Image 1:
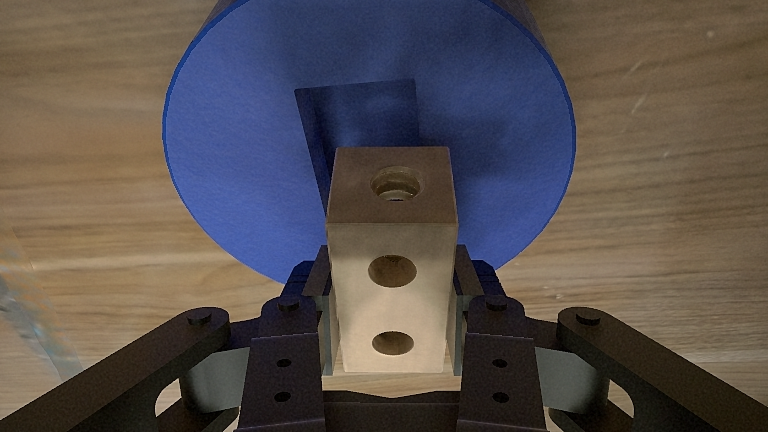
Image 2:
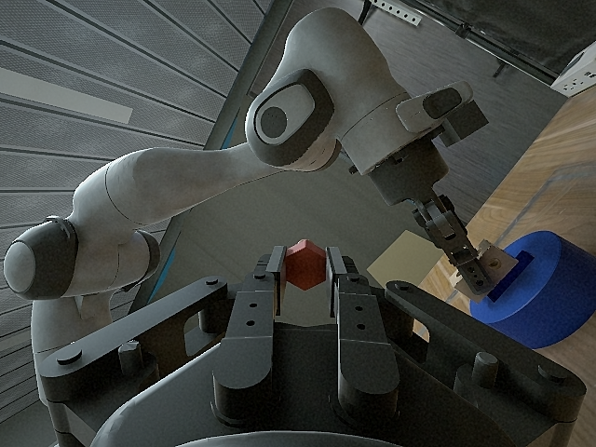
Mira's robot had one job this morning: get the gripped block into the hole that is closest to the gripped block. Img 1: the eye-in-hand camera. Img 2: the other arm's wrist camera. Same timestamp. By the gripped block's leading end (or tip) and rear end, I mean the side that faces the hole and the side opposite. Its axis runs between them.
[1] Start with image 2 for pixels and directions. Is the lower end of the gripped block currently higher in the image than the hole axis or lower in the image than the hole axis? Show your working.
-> Leading end at (493,278), hole at (508,275)
Gap along the axis ≈ 11.7 mm
Pushed straight in, it lands at (504,285)
Its miss has a component of 10.4 px down in the image
Scale that way ≈ 0.94 px/mm
Offset = 10.4 / 0.94 = 11.1 mm
So: lower

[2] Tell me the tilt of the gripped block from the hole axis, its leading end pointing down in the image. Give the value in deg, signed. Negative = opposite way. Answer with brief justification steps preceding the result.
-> Leading end at (493,278)
10 mm back along its center line: (485,273)
If it were straight, that would be at (485,273)
The difference has a component of 0.0 px up in the image
At about 0.93 px/mm, that's 0.0 / 0.93 = 0.0 mm
Its rear end leans asin(0.0 / 10) = 0° that way
So: 0

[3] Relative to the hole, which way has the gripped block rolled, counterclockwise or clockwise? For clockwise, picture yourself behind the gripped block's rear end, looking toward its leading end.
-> clockwise

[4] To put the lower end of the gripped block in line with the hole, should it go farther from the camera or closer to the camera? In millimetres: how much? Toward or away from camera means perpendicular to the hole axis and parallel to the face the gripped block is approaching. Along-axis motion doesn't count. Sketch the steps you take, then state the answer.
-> Image 2: leading end at (493,278), hole at (508,275)
Image 1: leading end at (393,229), hole at (369,178)
Let g be the gap along the axis, d the offset away from image 2's camera, and s the offset downward in image 2
s ≈ 11.0 mm
In image 2 it looks 8.2 mm out along the axis: 0.91 g + 0.4 d - 0.01 s = 8.2
In image 1 it looks 8.2 mm across the axis (right is positive): -0.98 d + 0.2 s = 8.2
Solving: g = 11.8 mm, d = -6.1 mm
So: 6.1 mm farther
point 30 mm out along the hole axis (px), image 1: (364,250)
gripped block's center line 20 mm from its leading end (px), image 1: (392,280)
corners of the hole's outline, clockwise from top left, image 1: (293,89), (415,78), (428,247), (334,253)
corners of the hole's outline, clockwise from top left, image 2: (521,249), (536,255), (494,302), (484,293)
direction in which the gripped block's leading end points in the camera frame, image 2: [0.81, 0.56, -0.20]
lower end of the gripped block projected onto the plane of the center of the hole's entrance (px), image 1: (393,203)

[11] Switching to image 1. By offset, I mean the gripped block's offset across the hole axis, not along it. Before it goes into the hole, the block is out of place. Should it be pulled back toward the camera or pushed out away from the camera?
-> Pulled back

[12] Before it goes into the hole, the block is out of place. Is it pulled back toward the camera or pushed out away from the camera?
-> Pushed out
